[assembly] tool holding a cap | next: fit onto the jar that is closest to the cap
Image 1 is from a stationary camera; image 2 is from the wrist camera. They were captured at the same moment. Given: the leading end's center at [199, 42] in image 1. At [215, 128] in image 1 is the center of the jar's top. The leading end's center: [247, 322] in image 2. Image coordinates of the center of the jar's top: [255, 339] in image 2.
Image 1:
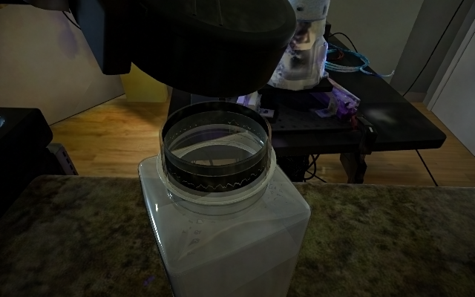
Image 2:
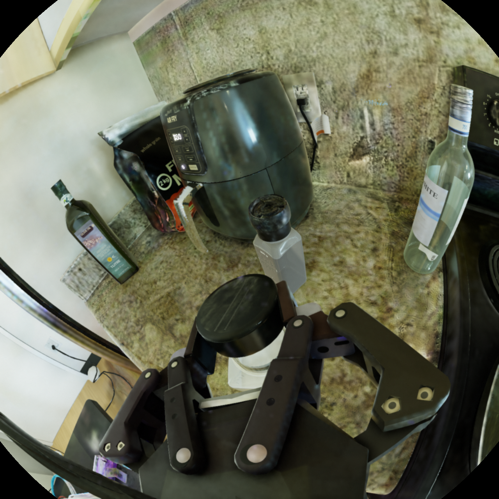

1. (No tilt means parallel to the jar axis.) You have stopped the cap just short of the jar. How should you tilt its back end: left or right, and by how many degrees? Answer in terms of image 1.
Left, 17°

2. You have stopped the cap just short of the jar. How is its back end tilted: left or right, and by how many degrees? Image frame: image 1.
Right, 17°

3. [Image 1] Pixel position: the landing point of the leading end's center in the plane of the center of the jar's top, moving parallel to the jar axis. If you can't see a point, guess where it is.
[206, 129]

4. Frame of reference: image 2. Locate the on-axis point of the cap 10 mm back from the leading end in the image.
[240, 312]

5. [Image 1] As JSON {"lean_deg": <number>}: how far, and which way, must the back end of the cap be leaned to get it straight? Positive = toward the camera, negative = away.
{"lean_deg": -14}

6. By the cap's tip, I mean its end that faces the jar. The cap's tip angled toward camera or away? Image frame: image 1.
away

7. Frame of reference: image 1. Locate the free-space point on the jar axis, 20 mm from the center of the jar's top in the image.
[214, 87]

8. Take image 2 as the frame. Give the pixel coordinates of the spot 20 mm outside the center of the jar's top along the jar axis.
[248, 330]

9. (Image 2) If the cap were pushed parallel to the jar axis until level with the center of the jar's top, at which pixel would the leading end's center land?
[260, 340]

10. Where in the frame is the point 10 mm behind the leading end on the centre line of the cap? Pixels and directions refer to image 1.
[206, 14]

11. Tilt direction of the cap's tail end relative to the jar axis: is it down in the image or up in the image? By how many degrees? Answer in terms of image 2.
18 degrees up

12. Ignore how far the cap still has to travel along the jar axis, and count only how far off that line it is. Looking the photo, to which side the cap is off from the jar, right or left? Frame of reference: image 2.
Right
